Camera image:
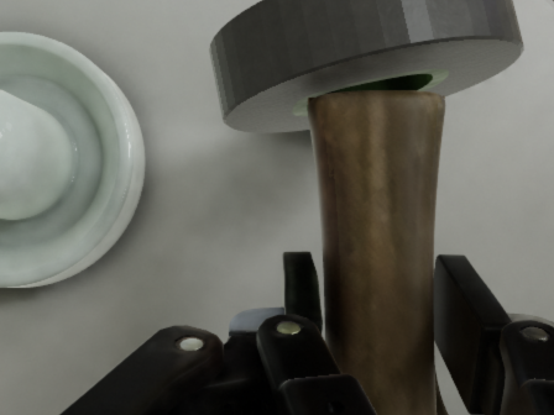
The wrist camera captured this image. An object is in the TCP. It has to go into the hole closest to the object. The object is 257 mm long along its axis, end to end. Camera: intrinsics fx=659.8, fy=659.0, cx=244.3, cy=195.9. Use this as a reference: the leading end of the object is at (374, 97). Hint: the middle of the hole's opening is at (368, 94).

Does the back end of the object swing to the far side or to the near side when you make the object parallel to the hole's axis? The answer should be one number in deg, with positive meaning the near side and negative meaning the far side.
+1

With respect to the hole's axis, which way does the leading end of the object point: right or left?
right

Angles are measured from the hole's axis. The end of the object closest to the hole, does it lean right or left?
It leans right.

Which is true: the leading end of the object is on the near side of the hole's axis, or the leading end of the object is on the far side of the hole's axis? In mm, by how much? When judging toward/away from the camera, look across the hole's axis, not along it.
near side, 21.3 mm

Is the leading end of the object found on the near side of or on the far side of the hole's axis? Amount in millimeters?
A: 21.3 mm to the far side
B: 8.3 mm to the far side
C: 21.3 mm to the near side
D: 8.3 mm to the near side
C

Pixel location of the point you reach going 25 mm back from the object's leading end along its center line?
(377, 197)

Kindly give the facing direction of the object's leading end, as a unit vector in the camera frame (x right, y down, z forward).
[-0.02, -1.00, 0.04]

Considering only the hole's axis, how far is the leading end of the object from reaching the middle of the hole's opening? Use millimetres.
5.7 mm

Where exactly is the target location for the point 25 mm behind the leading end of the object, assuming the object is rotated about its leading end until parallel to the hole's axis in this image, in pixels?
(396, 195)

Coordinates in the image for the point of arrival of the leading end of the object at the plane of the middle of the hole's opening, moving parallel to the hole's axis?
(370, 76)
